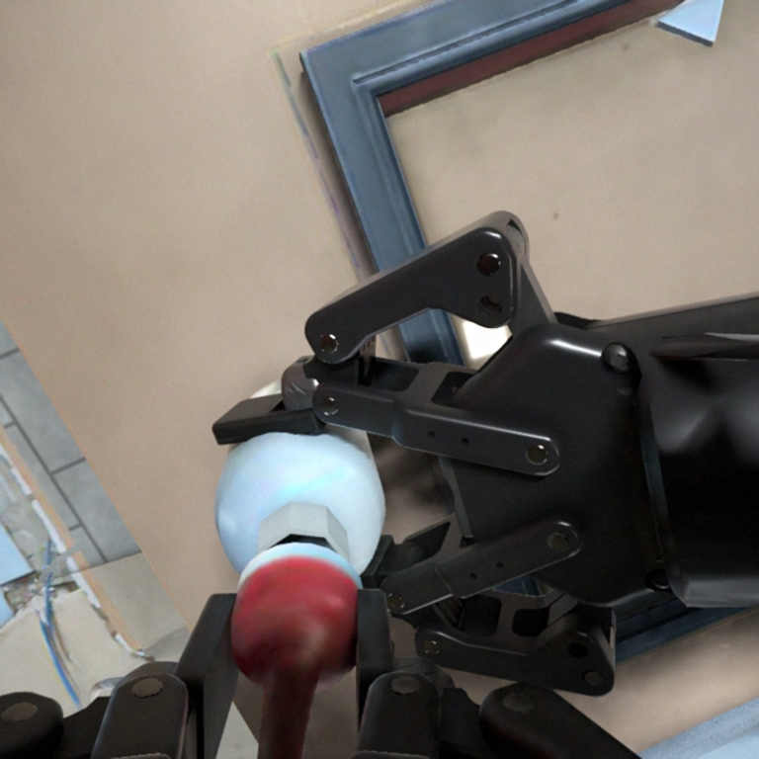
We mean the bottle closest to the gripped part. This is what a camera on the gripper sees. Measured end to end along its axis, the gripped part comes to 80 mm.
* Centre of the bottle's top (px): [300, 572]
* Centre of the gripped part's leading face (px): [300, 594]
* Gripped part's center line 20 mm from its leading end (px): [293, 653]
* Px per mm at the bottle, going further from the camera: 3.5
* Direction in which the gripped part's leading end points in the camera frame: [-0.03, -0.35, 0.94]
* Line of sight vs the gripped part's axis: 39 degrees
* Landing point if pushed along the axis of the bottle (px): [300, 579]
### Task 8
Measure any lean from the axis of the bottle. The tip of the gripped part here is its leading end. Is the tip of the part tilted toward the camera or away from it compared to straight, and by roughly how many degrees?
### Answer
Toward the camera, 5°
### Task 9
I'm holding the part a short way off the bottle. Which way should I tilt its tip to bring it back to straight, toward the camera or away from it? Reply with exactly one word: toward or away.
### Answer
away
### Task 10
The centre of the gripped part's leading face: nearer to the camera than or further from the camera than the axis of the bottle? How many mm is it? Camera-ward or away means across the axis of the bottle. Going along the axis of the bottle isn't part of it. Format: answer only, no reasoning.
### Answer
2.1 mm further
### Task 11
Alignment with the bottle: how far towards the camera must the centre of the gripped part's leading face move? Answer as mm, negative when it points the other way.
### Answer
2.1
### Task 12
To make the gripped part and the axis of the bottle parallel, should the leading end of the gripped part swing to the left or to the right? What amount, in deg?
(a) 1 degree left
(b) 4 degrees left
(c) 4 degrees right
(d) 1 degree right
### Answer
b
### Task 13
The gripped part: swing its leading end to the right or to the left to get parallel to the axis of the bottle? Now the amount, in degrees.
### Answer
4 degrees left
